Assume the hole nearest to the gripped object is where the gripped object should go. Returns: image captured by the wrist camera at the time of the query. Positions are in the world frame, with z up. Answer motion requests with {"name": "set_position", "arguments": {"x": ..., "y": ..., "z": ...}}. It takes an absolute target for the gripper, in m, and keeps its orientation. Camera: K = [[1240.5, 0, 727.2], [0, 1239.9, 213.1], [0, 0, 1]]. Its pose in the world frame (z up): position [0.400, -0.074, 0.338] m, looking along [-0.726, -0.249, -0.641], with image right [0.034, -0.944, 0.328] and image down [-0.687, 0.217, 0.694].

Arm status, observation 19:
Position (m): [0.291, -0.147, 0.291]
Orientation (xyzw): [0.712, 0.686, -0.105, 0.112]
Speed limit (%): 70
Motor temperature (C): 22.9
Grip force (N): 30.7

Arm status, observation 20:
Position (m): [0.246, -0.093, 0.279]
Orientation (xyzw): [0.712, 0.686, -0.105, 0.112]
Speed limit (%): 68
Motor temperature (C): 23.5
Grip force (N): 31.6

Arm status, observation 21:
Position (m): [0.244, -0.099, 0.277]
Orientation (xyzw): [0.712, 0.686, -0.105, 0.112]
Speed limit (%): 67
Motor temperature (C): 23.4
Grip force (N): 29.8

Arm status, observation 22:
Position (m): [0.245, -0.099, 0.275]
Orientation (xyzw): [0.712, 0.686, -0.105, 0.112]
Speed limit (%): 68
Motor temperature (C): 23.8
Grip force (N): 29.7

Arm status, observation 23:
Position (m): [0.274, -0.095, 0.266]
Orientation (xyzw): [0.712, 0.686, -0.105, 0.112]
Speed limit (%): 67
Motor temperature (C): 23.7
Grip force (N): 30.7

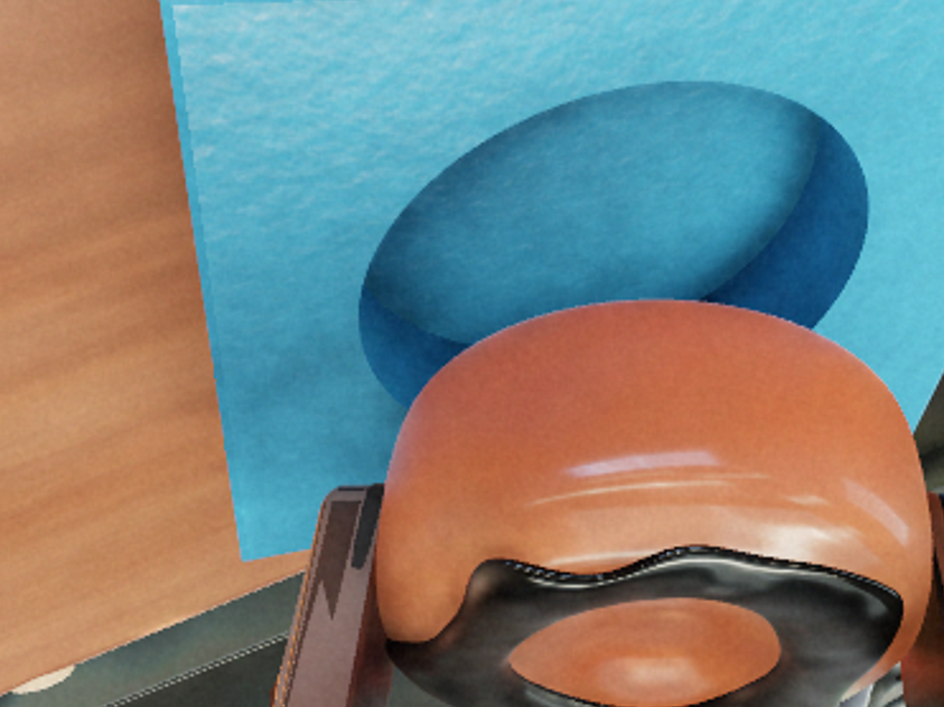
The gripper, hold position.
{"name": "set_position", "arguments": {"x": 0.274, "y": -0.095, "z": 0.266}}
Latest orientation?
[0.712, 0.686, -0.105, 0.112]
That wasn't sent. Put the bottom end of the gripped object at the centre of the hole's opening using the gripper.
{"name": "set_position", "arguments": {"x": 0.288, "y": -0.096, "z": 0.252}}
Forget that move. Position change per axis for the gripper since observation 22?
[0.029, 0.004, -0.009]
